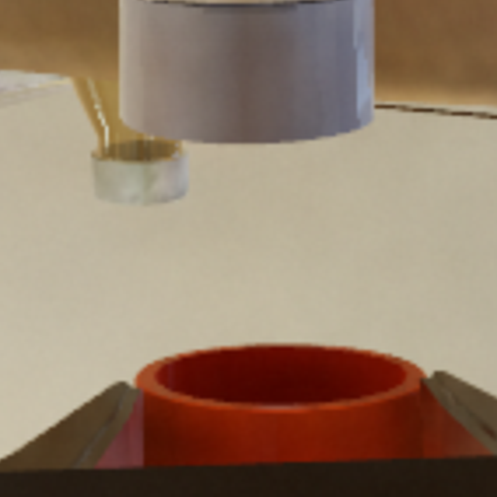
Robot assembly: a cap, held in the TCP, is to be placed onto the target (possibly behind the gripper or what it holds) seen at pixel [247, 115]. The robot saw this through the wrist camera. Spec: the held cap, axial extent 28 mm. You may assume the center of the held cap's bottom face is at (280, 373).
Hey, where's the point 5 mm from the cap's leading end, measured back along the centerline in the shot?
(281, 431)
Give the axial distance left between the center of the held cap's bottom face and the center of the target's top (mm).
25.8
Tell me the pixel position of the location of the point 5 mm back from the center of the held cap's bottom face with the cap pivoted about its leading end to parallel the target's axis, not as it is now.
(281, 428)
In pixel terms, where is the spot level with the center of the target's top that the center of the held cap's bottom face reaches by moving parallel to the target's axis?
(277, 90)
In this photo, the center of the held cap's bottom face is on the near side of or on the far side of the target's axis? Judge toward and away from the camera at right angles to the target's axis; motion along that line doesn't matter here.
far side
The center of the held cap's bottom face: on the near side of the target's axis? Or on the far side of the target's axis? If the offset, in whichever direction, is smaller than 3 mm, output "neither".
far side
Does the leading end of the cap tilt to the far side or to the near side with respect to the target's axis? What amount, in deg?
8° to the far side
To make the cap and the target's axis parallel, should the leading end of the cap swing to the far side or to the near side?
near side
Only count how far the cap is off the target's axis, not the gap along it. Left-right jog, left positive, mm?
2.7 mm
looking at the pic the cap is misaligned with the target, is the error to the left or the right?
to the right
